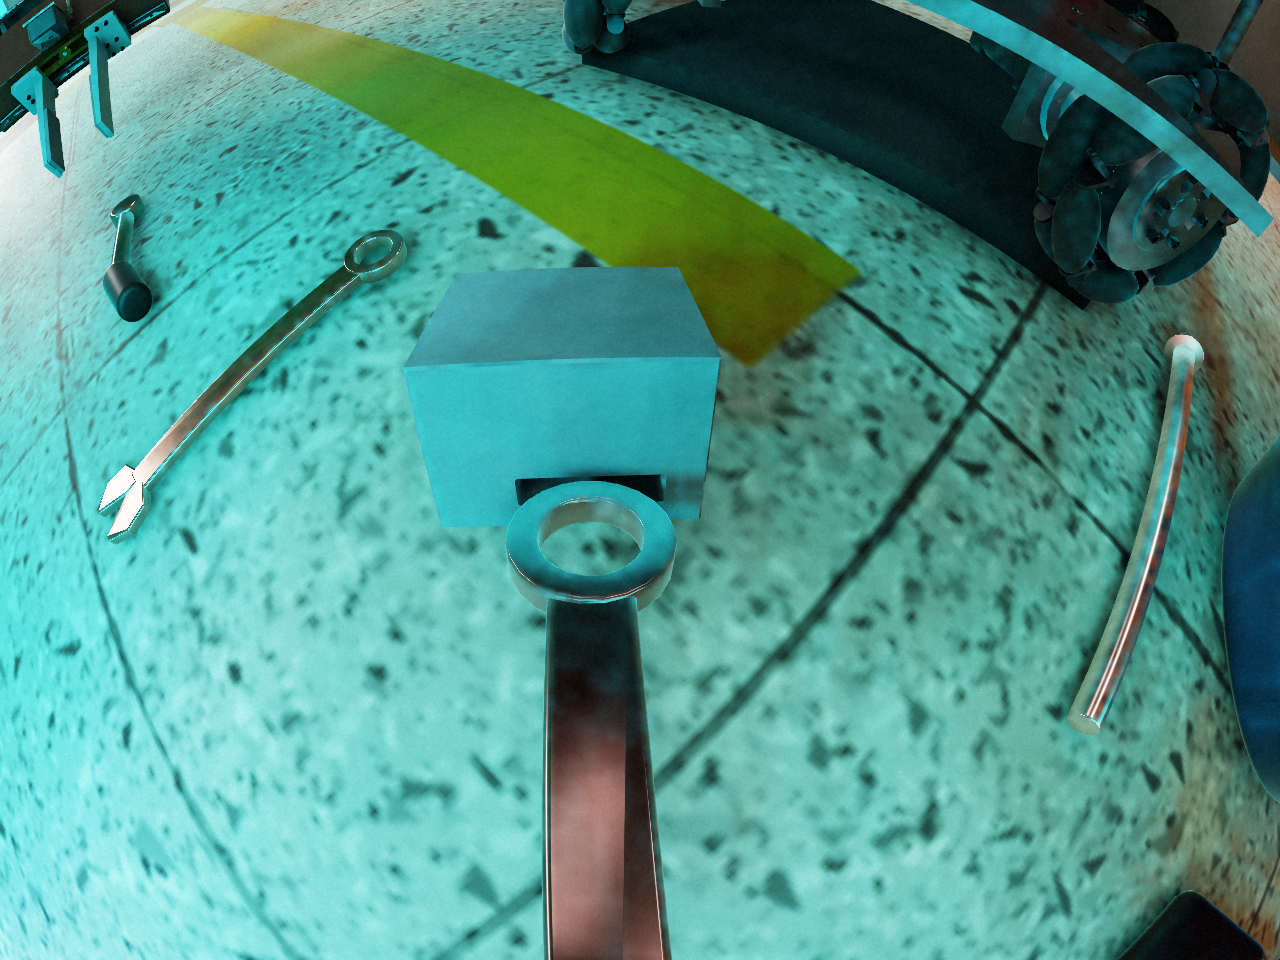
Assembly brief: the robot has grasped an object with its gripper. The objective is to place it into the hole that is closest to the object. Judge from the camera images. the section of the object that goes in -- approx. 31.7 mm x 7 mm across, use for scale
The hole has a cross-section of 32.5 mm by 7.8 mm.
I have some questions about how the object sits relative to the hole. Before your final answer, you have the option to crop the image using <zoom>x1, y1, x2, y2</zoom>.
<zoom>210, 180, 990, 960</zoom>
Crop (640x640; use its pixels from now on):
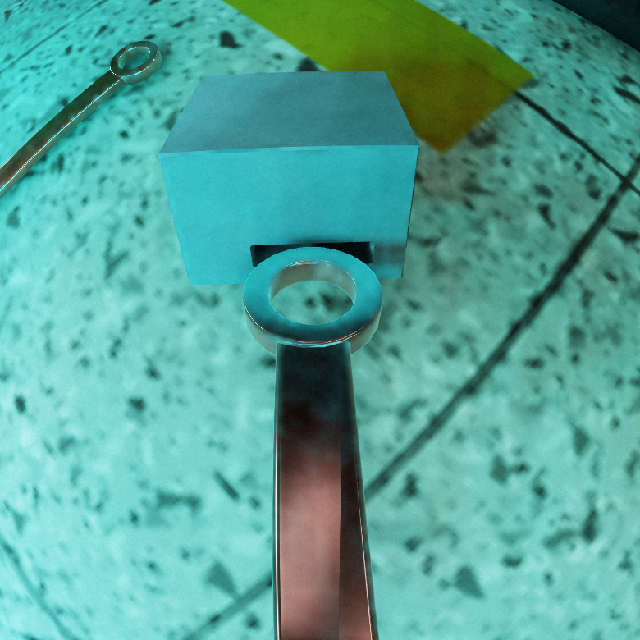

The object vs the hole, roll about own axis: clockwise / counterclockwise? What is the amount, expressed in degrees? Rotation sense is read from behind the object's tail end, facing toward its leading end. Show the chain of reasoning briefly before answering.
Across its leading end, its midline runs from [285, 256] to [338, 256]
Matched to the hole, that would run from [285, 256] to [338, 255]
So it's rolled about 2° clockwise
=> Clockwise, 2°

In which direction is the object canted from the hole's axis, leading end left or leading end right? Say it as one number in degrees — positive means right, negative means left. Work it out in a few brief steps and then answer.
Leading end at [311, 256]
50 mm back along its center line: [315, 433]
If it were straight, that would be at [319, 434]
The difference has a component of 4.0 px left
At about 5.48 px/mm, that's 4.0 / 5.48 = 0.7 mm
Its tail end leans asin(0.7 / 50) = 1° that way, so its leading end points right
=> 1

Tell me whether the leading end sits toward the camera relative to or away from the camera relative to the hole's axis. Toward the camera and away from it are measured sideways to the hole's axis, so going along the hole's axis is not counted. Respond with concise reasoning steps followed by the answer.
Leading end at [311, 256], hole at [312, 254]
Gap along the axis ≈ 2.9 mm
Pushed straight in, it lands at [311, 248]
Its miss has a component of 5.8 px toward the camera
Scale that way ≈ 2.91 px/mm
Offset = 5.8 / 2.91 = 2.0 mm
=> Toward

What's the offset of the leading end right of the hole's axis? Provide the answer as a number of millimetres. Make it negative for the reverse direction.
-0.2

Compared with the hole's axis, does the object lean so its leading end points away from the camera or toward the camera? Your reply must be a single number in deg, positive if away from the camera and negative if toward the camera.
0
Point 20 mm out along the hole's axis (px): [314, 310]
